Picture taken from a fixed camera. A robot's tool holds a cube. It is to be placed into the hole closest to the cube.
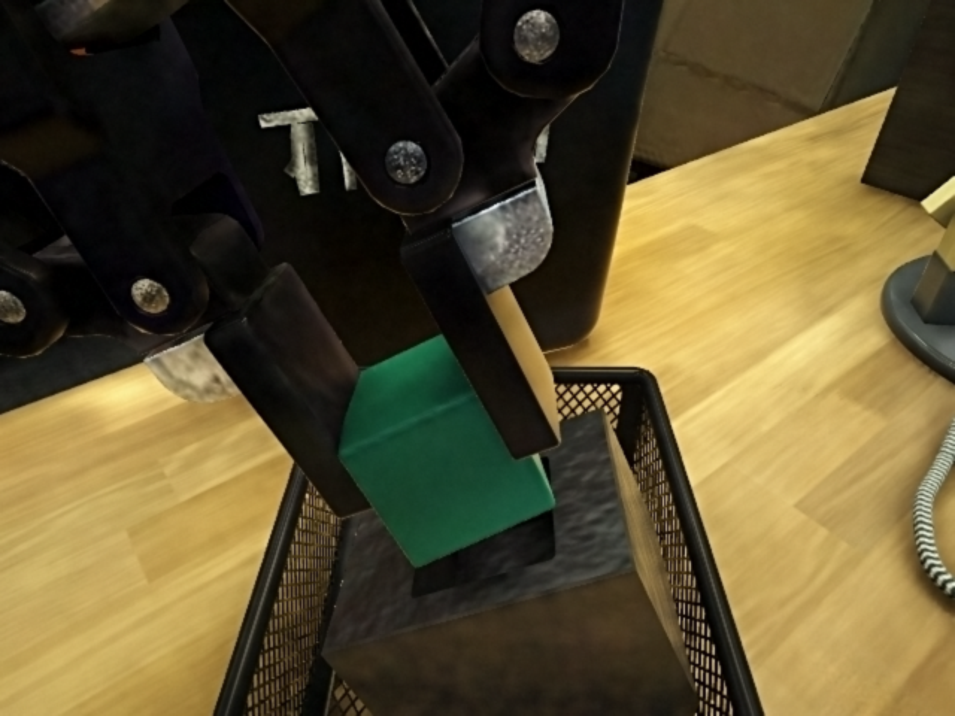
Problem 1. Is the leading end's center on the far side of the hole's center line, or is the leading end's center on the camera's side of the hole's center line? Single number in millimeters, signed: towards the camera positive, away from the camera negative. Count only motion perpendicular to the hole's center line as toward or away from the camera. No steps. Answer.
3.5
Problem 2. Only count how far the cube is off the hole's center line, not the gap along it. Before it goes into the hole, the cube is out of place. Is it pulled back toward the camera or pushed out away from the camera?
Pulled back
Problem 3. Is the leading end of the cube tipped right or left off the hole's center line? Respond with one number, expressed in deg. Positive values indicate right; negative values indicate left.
0
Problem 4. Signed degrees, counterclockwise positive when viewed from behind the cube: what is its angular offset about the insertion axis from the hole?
+10
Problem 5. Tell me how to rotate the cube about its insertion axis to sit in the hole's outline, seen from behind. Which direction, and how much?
Clockwise, 10 degrees
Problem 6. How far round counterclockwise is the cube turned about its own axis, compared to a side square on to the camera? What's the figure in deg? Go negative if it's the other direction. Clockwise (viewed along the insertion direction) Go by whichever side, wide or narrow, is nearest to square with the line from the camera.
-12
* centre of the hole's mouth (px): [484, 522]
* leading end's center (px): [477, 492]
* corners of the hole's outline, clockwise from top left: [427, 494], [549, 455], [556, 558], [409, 599]
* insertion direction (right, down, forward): [0.42, 0.80, 0.43]
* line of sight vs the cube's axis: 54°
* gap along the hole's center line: 9.2 mm
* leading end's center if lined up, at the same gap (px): [463, 487]
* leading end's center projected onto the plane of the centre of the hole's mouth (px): [498, 528]
